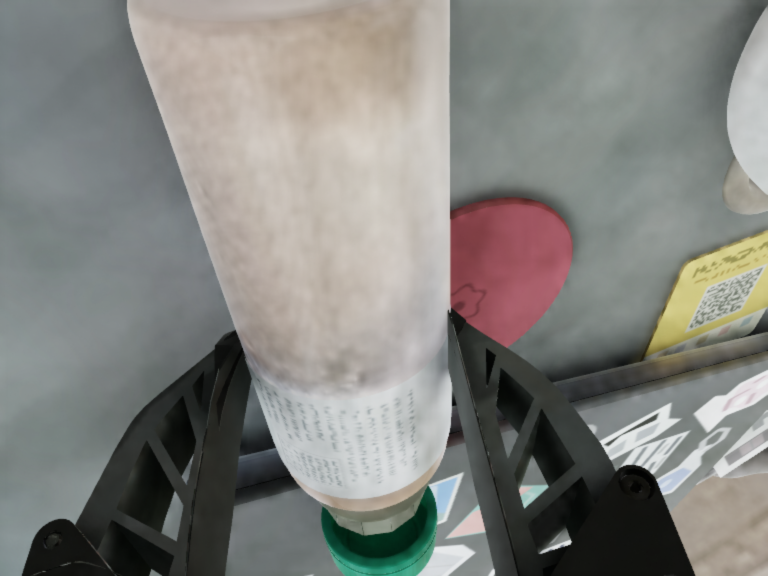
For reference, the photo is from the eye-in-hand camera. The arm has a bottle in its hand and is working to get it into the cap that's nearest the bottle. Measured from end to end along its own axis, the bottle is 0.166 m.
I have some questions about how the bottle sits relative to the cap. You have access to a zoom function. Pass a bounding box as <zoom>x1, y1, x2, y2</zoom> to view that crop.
<zoom>220, 126, 670, 576</zoom>
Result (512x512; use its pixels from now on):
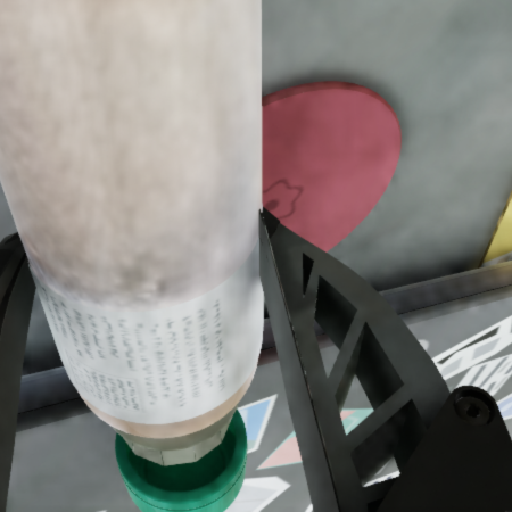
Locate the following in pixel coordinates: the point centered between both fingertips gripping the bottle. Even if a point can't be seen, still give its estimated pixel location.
(141, 198)
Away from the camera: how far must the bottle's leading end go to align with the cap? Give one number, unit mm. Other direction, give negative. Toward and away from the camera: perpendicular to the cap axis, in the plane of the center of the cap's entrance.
-2.9
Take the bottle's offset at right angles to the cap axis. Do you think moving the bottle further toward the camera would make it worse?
No
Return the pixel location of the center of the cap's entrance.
(180, 438)
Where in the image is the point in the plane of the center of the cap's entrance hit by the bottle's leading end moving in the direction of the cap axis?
(177, 430)
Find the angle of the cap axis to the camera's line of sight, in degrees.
31°
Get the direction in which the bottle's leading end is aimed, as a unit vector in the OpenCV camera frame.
[0.08, 0.72, 0.69]
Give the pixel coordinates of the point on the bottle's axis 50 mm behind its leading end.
(156, 308)
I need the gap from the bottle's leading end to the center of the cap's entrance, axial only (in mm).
11.4 mm
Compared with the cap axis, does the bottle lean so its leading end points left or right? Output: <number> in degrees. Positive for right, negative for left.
0
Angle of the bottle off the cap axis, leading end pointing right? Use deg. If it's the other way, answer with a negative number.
0
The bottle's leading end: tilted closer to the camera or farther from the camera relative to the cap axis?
farther
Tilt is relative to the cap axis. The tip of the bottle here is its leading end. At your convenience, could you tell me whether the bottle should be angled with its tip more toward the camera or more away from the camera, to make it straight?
Toward
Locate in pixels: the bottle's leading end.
(174, 409)
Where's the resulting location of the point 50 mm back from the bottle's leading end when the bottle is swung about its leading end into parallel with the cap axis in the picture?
(157, 300)
